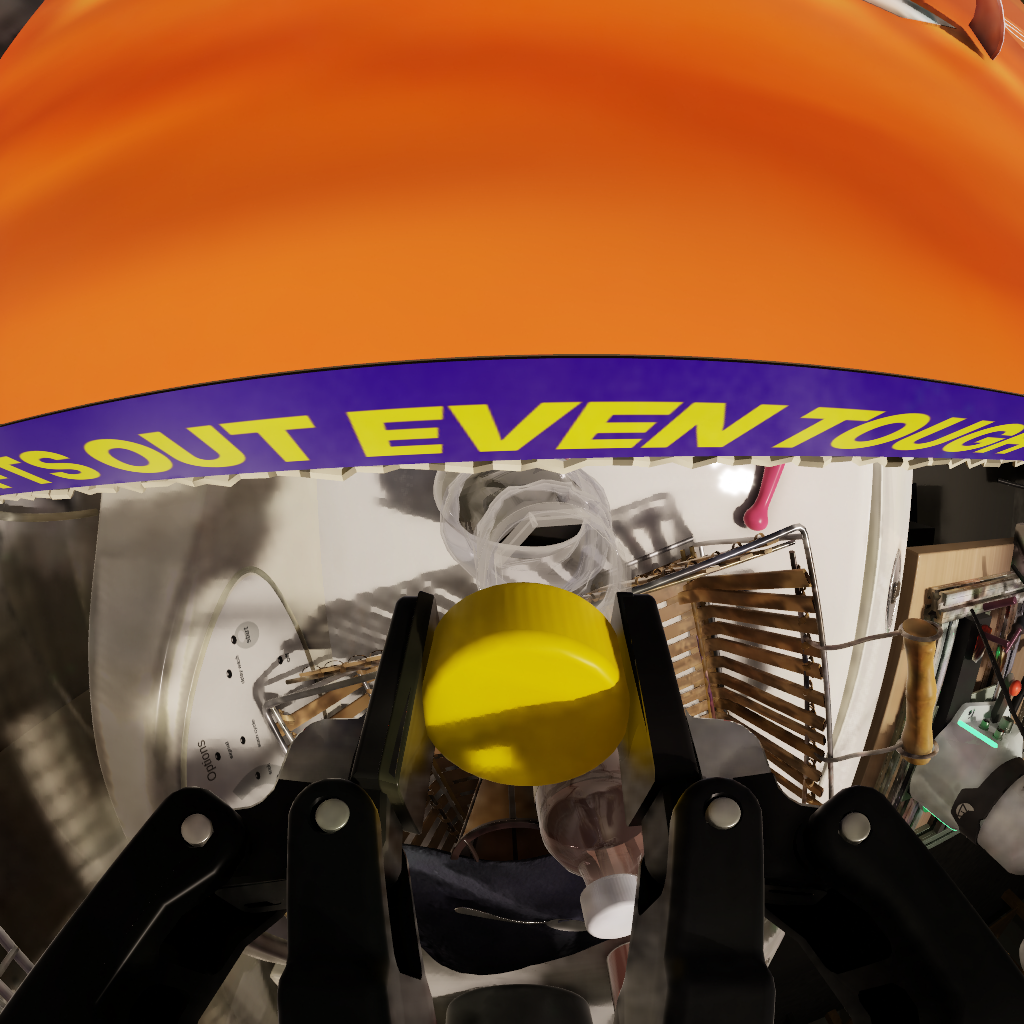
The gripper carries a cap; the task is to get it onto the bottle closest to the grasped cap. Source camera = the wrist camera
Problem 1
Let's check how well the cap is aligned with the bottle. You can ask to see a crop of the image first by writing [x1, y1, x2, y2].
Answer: [290, 370, 710, 790]
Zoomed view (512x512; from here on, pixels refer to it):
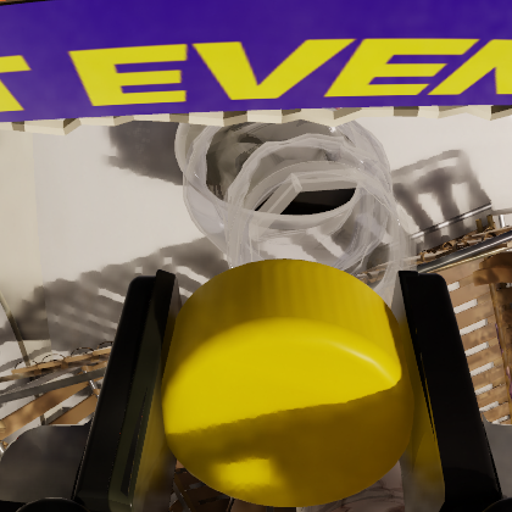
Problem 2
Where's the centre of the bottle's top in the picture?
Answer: [335, 263]
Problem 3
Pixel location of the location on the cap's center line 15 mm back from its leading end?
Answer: [287, 428]
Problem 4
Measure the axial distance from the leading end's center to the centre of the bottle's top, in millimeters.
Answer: 14.4 mm
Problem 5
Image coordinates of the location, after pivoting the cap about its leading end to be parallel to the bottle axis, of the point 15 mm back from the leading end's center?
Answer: [294, 407]
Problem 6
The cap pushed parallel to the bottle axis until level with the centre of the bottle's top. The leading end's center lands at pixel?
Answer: [282, 322]
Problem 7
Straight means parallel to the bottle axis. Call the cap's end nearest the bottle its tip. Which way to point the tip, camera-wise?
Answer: Away from the camera.
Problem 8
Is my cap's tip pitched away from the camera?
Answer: No.
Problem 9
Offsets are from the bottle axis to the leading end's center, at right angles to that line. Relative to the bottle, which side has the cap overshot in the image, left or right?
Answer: Left
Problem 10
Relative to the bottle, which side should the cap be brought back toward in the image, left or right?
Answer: Right
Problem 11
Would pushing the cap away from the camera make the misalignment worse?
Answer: Yes
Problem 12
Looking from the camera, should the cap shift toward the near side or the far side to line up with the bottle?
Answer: Near side
